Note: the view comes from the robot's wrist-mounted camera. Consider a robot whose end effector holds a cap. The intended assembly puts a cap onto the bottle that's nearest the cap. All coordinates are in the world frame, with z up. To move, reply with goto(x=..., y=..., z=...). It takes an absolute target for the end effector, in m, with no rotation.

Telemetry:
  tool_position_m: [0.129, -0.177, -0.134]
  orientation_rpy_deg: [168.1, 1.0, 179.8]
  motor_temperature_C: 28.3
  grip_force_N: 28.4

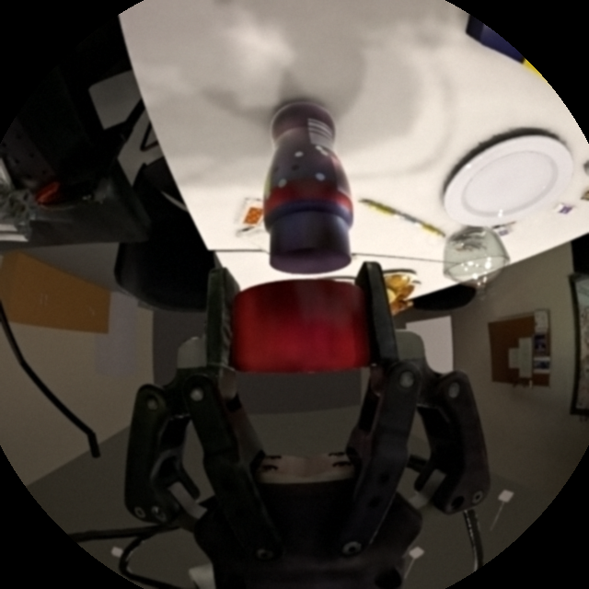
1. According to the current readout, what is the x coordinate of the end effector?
0.129
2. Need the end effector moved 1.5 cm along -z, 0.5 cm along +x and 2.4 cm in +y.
goto(x=0.134, y=-0.153, z=-0.149)
